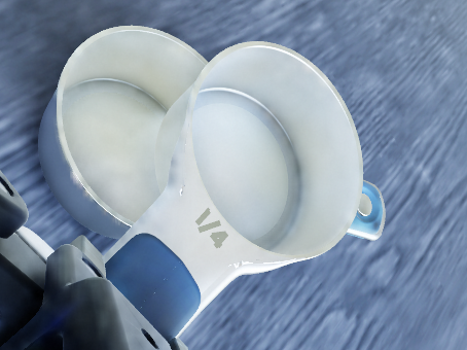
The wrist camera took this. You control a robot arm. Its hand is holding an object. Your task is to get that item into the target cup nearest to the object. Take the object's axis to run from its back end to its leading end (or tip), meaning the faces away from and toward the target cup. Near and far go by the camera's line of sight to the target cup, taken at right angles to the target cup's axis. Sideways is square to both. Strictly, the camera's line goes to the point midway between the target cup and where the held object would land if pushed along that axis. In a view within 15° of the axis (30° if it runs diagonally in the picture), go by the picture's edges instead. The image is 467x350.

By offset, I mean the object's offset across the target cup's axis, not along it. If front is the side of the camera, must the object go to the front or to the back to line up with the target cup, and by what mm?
To the front, 10.3 mm.
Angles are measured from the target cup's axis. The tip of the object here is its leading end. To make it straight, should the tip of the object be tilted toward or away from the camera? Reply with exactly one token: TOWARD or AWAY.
TOWARD
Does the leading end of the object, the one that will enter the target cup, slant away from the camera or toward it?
away
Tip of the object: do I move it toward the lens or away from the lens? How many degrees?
Toward the lens, 4°
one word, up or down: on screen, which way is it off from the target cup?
down
